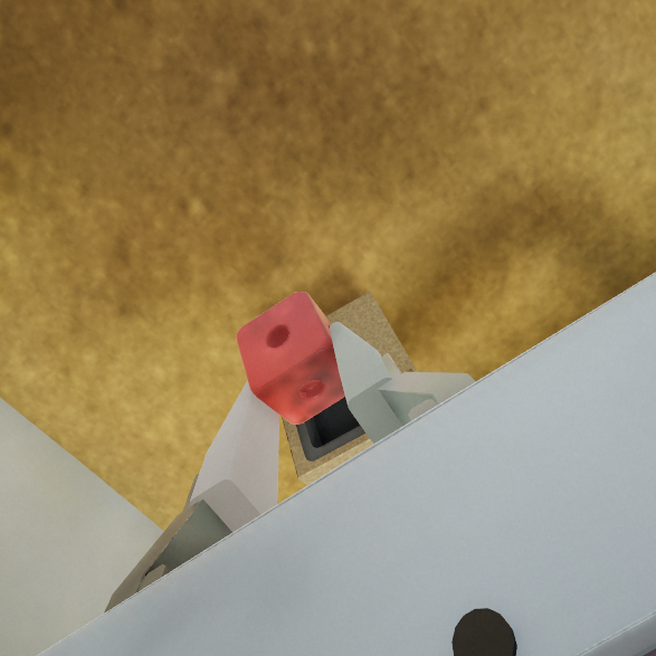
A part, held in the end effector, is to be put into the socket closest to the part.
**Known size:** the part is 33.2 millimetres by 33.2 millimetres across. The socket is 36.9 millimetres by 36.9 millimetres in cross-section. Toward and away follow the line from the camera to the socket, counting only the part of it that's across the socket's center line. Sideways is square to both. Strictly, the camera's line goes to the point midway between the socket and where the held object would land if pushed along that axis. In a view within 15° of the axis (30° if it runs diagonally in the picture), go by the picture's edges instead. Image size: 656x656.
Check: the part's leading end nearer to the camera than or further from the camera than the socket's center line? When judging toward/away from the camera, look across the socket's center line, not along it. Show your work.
Leading end at (317, 377), socket at (336, 397)
Gap along the axis ≈ 25.7 mm
Pushed straight in, it lands at (341, 403)
Its miss has a component of 7.8 px nearer to the camera
Scale that way ≈ 1.81 px/mm
Offset = 7.8 / 1.81 = 4.3 mm
=> nearer

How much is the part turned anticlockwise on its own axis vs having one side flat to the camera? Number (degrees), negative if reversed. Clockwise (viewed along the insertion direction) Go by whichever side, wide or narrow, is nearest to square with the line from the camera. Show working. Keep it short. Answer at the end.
Across its leading end, its midline runs from (285, 397) to (350, 356)
Square to the camera, that would run from (289, 405) to (345, 349)
So it's rolled about 16° clockwise
=> -16
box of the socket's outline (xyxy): [293, 349, 387, 450]
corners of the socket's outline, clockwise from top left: (293, 385), (357, 349), (387, 410), (313, 450)
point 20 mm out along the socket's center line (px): (318, 376)
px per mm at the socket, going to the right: 2.2
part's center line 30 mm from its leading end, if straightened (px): (283, 339)
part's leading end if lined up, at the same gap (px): (313, 370)
